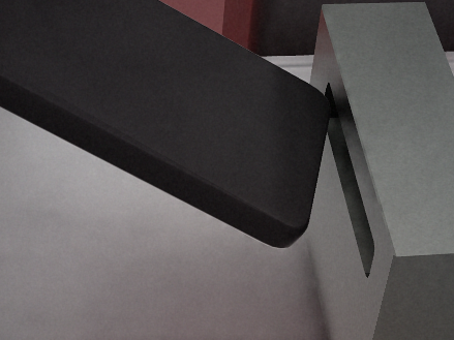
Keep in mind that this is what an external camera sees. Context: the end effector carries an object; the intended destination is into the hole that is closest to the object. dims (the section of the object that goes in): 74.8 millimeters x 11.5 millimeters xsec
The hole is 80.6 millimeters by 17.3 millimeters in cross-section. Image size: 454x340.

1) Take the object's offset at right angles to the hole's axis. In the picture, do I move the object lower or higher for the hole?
Move it lower in the picture.
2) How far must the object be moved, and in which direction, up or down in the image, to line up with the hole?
0.8 mm down
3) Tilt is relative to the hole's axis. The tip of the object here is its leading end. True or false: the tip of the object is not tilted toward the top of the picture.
True
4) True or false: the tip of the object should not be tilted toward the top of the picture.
False
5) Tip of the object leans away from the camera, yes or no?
Yes
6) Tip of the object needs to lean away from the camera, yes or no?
No
